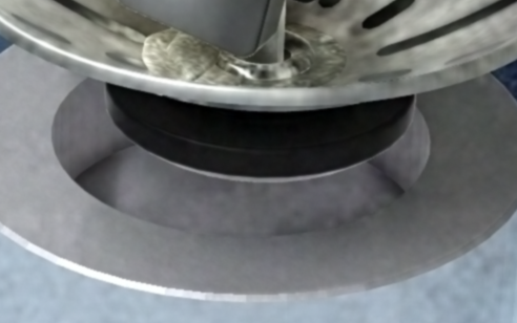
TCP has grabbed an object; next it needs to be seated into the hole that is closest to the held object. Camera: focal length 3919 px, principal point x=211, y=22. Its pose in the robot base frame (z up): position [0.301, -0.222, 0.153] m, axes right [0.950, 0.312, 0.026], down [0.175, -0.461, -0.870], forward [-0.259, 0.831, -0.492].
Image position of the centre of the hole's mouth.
x=240, y=134
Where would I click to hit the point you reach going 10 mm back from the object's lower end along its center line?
x=261, y=57
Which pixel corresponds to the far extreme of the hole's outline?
x=244, y=40
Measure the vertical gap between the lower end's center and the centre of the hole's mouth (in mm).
2 mm
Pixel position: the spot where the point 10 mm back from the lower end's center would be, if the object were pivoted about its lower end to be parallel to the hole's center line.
x=261, y=59
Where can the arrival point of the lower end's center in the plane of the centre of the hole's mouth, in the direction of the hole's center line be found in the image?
x=258, y=138
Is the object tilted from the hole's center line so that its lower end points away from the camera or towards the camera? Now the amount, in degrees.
Towards, 3°
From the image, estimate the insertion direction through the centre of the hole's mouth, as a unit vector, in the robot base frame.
[0.00, 0.00, -1.00]
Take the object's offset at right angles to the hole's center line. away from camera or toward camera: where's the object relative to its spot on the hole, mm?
toward camera, 1 mm
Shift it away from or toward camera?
Away
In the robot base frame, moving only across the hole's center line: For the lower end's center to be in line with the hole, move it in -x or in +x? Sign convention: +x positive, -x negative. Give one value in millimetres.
-3
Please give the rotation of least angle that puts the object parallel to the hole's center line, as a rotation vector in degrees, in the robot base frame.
[3, 1, 0]
